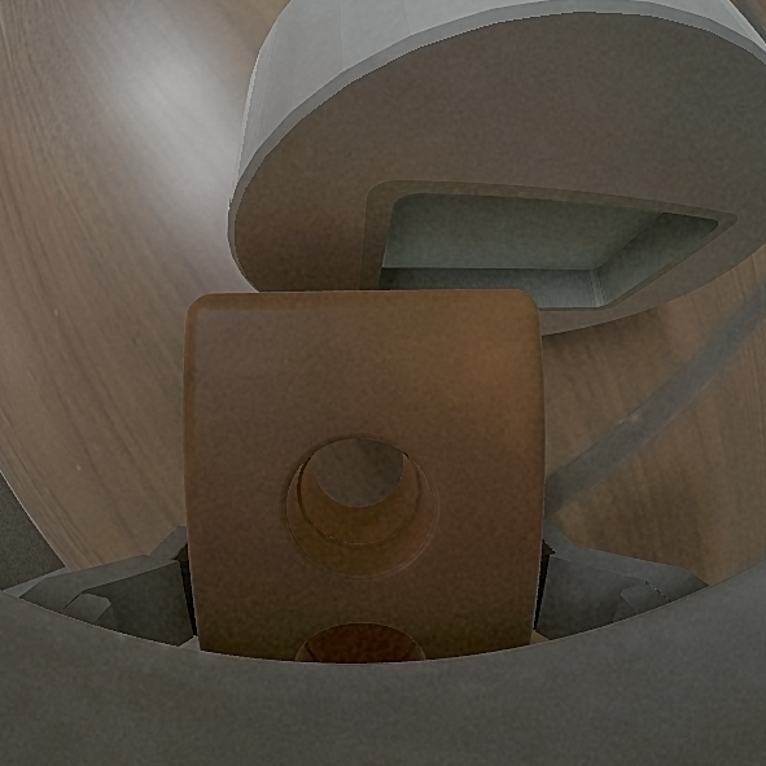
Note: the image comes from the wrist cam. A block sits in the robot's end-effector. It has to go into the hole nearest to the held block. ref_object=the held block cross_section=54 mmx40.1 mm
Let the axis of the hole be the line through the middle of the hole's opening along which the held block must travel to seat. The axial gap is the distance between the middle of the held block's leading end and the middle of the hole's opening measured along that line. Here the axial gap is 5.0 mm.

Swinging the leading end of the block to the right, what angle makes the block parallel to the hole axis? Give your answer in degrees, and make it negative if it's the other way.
-2
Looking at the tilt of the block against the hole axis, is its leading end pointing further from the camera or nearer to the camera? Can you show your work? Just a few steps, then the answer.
Leading end at [361, 312]
50 mm back along its center line: [364, 573]
If it were straight, that would be at [366, 586]
The difference has a component of 12.9 px further from the camera
At about 1.98 px/mm, that's 12.9 / 1.98 = 6.5 mm
Its tail end leans asin(6.5 / 50) = 7° that way, so its leading end points nearer to the camera
Answer: Nearer
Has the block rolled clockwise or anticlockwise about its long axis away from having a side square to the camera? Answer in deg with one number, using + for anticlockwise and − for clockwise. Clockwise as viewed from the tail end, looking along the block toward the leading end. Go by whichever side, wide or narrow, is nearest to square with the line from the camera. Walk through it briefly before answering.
Across its leading end, its midline runs from [226, 314] to [496, 310]
Square to the camera, that would run from [226, 314] to [497, 310]
So it's rolled about 1° clockwise
Answer: -1
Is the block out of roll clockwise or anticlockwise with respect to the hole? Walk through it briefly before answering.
Across its leading end, its midline runs from [226, 314] to [496, 310]
Matched to the hole, that would run from [225, 313] to [495, 311]
So it's rolled about 2° anticlockwise
Answer: Anticlockwise
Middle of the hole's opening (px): [539, 268]
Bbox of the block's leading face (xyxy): [188, 285, 536, 329]
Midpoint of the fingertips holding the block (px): [364, 561]
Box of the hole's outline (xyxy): [373, 192, 724, 309]
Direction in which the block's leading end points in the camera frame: [-0.01, -0.98, 0.19]
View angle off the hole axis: 68 deg
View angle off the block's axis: 79 deg
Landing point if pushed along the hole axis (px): [361, 287]
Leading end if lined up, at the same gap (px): [543, 294]
